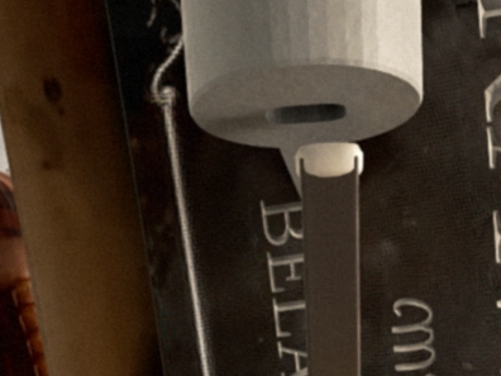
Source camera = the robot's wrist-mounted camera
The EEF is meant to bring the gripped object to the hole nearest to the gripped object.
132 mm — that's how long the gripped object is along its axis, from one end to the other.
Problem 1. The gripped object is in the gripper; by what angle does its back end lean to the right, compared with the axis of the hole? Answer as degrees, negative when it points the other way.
-1.1
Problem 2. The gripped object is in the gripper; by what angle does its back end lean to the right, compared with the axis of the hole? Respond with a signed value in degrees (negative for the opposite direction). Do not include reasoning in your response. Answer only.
-1.1
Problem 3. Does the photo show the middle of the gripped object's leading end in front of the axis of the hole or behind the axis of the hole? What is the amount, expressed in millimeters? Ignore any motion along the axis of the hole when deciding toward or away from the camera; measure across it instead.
In front, 1.7 mm
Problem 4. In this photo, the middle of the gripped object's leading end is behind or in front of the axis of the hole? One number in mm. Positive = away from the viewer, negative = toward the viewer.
-1.7
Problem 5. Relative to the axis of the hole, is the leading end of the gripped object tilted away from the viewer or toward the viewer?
Toward
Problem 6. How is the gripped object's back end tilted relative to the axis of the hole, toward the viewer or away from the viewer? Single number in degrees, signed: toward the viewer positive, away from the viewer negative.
-6.1
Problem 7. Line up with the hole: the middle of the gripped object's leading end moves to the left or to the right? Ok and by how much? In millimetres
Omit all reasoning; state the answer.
Left, 3.0 mm
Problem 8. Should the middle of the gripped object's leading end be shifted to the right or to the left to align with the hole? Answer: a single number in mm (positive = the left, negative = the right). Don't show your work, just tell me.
+3.0
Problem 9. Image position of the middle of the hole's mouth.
(306, 114)
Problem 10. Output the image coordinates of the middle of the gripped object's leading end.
(328, 144)
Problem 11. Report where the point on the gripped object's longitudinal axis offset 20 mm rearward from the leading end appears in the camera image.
(332, 289)
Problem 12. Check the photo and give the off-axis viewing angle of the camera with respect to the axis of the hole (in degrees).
71.5 degrees
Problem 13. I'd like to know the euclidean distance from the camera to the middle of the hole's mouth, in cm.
9.0 cm
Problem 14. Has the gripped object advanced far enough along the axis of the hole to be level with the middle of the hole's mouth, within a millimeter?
No
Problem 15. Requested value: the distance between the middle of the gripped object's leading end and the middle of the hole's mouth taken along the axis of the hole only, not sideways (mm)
4.7 mm
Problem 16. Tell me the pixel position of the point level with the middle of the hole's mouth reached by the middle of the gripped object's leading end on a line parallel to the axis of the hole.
(327, 108)
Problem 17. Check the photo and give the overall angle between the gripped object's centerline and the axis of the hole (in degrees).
6.2 degrees
